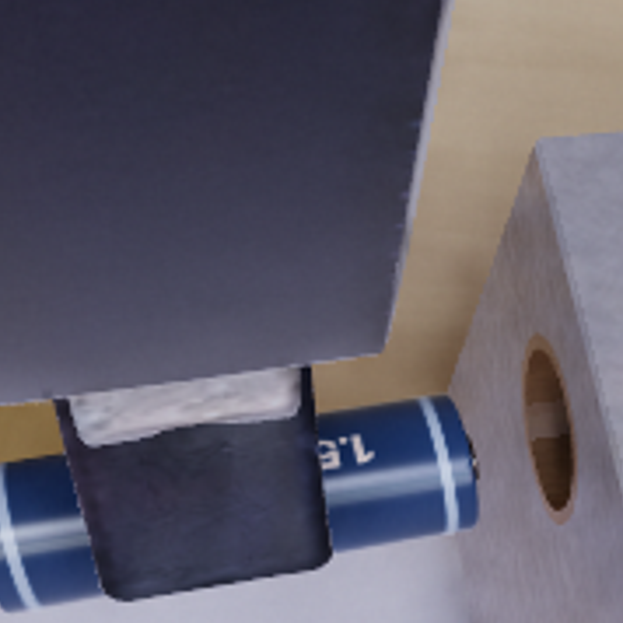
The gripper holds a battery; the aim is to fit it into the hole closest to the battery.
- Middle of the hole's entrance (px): (548, 431)
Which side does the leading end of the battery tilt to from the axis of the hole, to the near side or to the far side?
Near side
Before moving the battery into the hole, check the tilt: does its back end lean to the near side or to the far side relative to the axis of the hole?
Far side
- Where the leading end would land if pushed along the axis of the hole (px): (549, 450)
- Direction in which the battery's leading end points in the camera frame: [0.95, -0.18, 0.25]
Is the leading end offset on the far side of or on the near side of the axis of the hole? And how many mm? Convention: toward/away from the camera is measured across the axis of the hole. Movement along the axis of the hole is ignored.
1 mm to the far side
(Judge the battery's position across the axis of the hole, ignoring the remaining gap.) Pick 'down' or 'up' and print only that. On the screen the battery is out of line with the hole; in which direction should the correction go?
up
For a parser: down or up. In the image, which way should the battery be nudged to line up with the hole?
up
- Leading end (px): (473, 461)
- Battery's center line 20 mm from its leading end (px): (281, 496)
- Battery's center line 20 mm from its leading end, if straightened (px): (280, 490)
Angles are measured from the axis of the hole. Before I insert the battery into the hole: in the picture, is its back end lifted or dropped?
Dropped
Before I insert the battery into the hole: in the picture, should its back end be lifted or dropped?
Lifted
